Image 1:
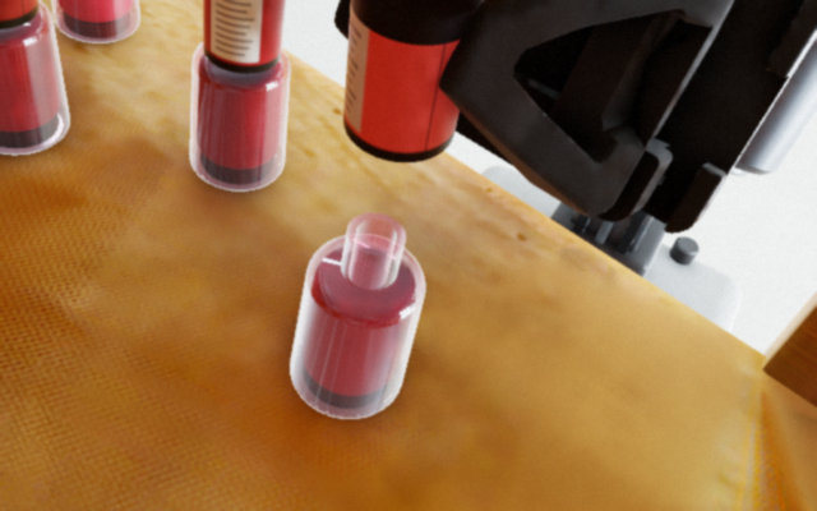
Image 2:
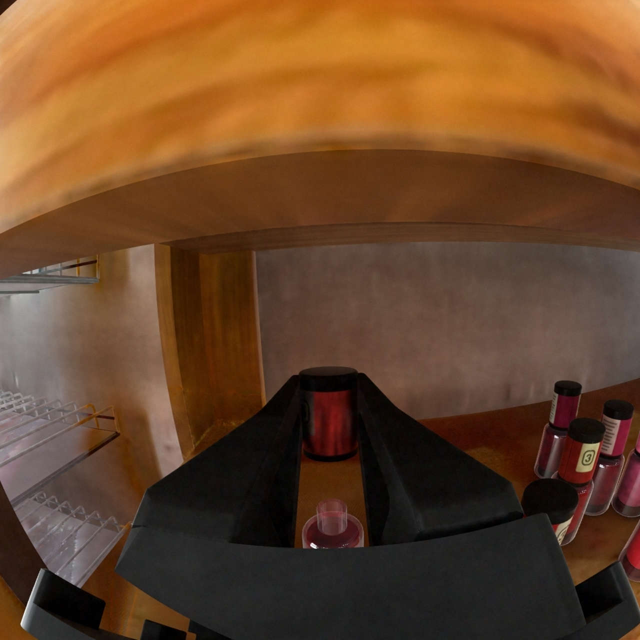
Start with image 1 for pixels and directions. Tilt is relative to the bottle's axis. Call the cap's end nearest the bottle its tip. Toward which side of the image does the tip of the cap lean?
Right
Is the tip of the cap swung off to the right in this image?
Yes.
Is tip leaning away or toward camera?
away
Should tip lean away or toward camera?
toward
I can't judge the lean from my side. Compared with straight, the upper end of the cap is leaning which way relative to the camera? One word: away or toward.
toward
